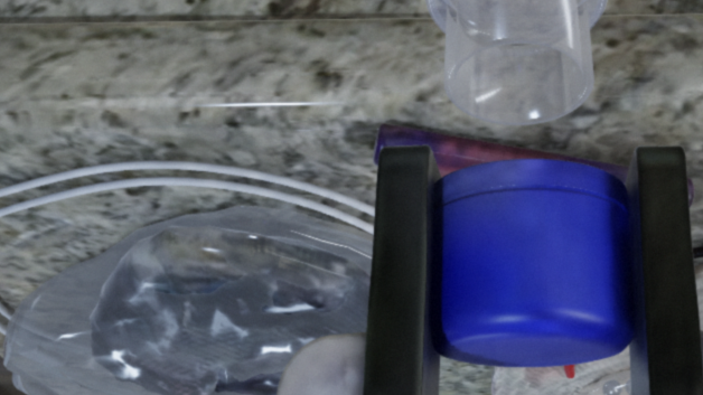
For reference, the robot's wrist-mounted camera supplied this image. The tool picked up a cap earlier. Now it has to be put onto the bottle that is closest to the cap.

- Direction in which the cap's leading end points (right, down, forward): [-0.01, -0.89, 0.45]
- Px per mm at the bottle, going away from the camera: 3.5
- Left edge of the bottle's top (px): (443, 86)
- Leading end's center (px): (527, 196)
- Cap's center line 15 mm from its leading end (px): (529, 293)
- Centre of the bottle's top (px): (519, 84)
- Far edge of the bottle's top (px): (520, 126)
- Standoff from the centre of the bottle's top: 21.1 mm
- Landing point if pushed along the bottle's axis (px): (524, 86)
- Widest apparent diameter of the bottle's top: 151 px
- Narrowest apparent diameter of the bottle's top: 89 px
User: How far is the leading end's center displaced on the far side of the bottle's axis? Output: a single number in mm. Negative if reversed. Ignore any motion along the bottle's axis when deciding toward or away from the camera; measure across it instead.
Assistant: 0.5
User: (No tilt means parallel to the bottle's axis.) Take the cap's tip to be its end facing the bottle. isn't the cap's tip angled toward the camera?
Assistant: yes
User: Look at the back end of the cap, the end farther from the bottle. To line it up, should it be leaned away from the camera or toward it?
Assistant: Toward it
